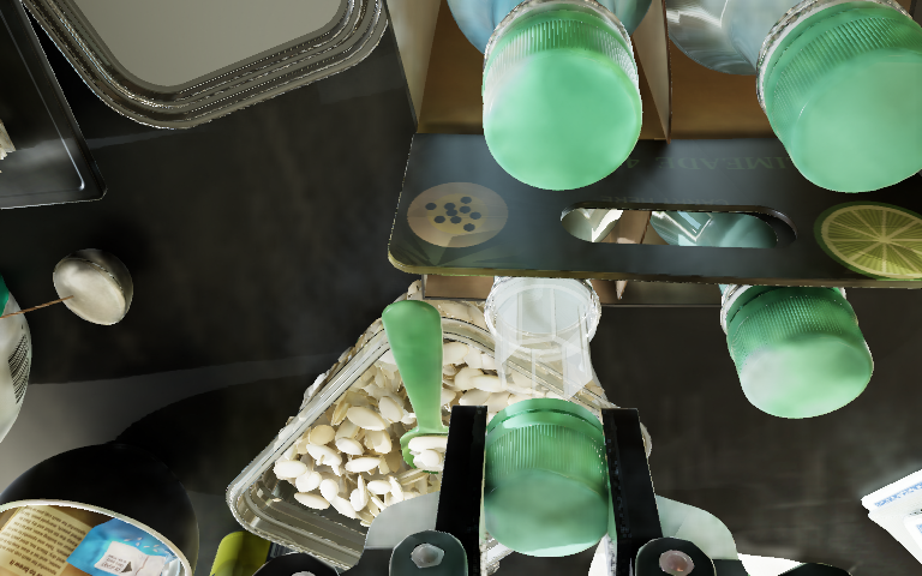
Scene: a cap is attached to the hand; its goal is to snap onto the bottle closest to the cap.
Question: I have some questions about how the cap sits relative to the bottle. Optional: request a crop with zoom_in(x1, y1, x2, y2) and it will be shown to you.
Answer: zoom_in(400, 296, 680, 576)
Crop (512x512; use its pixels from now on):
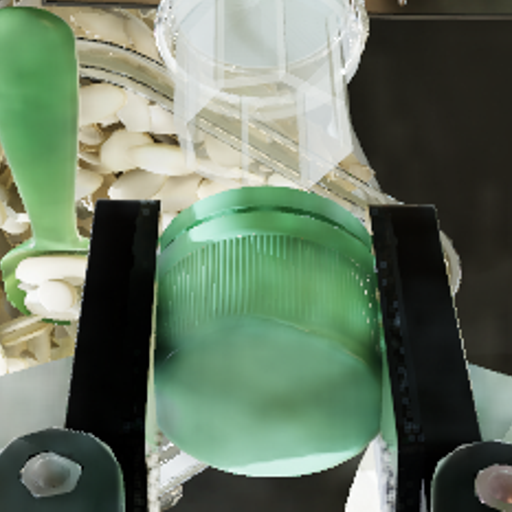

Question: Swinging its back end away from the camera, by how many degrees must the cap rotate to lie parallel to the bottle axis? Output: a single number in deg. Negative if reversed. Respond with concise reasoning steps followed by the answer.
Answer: Leading end at (265, 265)
10 mm back along its center line: (267, 336)
If it were straight, that would be at (267, 341)
The difference has a component of 4.9 px nearer to the camera
At about 5.63 px/mm, that's 4.9 / 5.63 = 0.9 mm
Its back end leans asin(0.9 / 10) = 5° that way, so its leading end points further from the camera
Final answer: 5

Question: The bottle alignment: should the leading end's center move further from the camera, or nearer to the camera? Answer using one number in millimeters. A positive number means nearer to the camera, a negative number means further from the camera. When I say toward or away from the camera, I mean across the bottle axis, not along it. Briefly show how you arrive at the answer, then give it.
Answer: Leading end at (265, 265), bottle at (263, 136)
Gap along the axis ≈ 12.8 mm
Pushed straight on, it lands at (263, 177)
Its miss has a component of 41.5 px further from the camera
Scale that way ≈ 5.83 px/mm
Offset = 41.5 / 5.83 = 7.1 mm
Final answer: 7.1

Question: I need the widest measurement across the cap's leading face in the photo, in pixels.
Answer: 224 px

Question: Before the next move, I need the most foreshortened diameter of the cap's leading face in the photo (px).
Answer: 155 px

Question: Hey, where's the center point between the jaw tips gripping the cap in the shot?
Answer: (264, 264)

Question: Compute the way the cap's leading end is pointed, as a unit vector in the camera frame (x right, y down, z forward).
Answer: [0.07, -0.59, 0.81]

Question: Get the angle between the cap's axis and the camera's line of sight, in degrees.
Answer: 47 degrees

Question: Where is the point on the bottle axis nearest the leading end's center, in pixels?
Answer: (265, 223)
